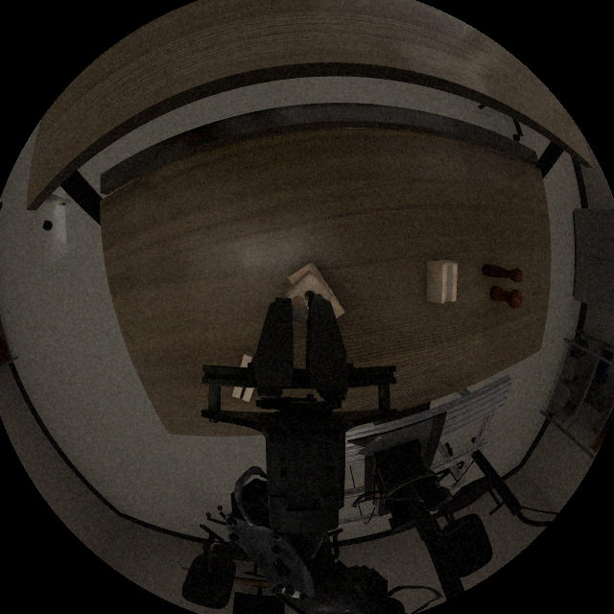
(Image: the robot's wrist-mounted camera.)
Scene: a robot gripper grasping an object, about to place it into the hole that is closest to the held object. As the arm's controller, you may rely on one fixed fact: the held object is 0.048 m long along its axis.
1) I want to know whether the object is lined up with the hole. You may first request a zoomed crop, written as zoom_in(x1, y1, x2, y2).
zoom_in(250, 260, 350, 360)
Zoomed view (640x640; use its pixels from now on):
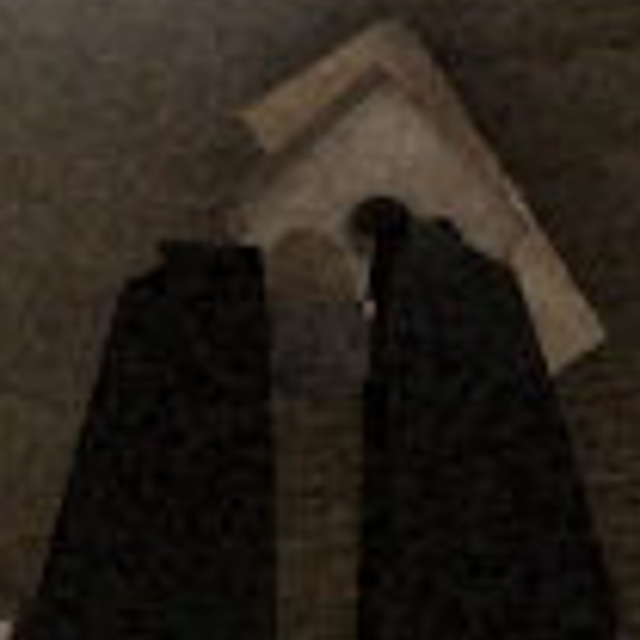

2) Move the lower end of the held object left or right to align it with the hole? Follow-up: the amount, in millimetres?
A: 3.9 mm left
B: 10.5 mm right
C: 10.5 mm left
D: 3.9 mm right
B

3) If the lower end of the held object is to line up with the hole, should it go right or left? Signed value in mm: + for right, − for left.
10.5

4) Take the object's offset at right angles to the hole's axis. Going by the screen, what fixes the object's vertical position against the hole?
Bring it lower

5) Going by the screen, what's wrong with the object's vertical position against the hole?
It's high

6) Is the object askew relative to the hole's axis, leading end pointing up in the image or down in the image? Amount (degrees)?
Down, 4°

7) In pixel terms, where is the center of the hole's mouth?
x=381, y=231

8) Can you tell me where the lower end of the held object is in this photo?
x=305, y=266

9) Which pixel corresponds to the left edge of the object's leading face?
x=265, y=267

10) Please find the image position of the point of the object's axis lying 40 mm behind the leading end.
x=316, y=335

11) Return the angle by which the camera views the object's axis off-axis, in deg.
9°

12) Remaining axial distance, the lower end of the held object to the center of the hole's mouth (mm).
Hard to tell from nearly end-on: probably 16 to 36 mm. A look from the side would settle it.

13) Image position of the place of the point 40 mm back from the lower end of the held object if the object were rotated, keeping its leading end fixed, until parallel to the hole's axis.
x=309, y=367

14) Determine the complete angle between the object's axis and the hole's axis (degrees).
4°
